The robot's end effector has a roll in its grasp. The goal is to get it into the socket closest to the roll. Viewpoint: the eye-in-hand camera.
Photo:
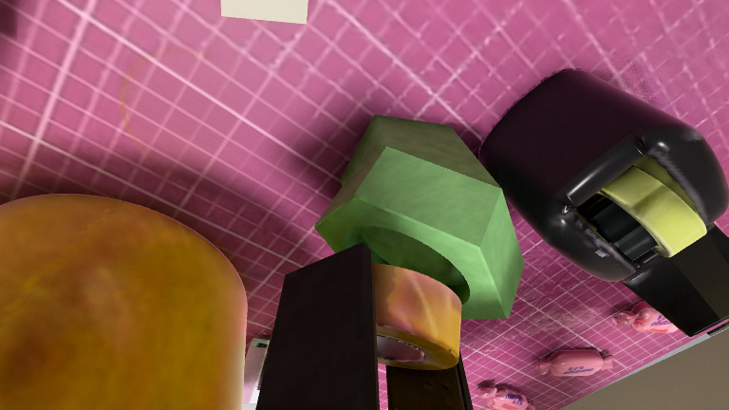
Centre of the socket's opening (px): (402, 269)
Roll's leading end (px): (387, 295)
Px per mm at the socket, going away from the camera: 1.2
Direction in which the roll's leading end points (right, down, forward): [0.21, -0.80, 0.56]
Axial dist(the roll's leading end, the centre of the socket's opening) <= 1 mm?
No
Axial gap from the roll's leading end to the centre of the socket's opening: 12.2 mm
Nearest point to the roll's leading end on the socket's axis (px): (387, 300)
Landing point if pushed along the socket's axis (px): (403, 263)
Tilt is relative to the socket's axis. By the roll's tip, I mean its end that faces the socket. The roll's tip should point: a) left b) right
b
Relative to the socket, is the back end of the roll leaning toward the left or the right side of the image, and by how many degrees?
Toward the right side, 15 degrees
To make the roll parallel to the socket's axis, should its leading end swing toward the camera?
Yes
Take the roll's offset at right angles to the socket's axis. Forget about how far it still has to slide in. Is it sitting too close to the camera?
Yes
